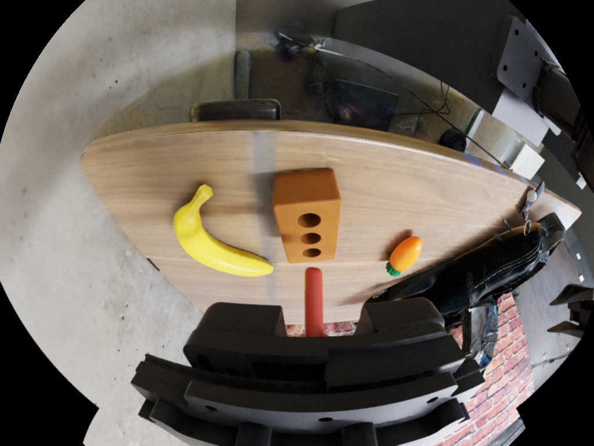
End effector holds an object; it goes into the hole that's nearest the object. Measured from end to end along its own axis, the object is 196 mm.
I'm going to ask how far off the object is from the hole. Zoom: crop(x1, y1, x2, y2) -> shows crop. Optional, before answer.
crop(260, 200, 410, 350)
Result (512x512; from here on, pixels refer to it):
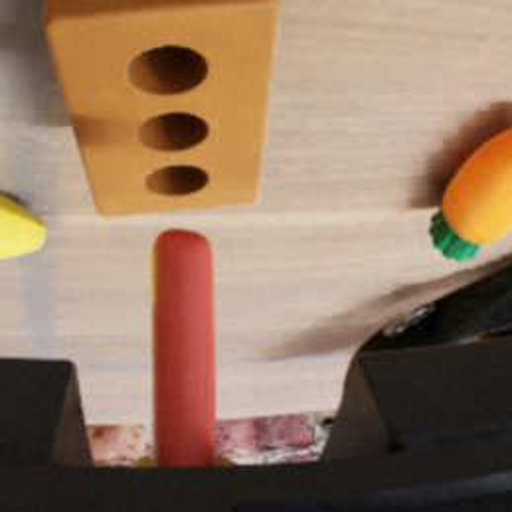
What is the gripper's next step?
Swing the object's rear end 8° right, pivoting on its leading end. Move the object 4.4 mm farther from the camera. Then push it straight in.
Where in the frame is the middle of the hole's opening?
(172, 133)
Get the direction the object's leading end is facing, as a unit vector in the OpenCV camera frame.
[0.09, -0.78, 0.62]
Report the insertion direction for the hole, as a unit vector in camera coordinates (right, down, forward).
[-0.04, -0.79, 0.61]
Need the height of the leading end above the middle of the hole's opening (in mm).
33.0
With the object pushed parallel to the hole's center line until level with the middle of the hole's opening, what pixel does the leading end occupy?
(171, 124)
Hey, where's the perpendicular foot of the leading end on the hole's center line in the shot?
(182, 241)
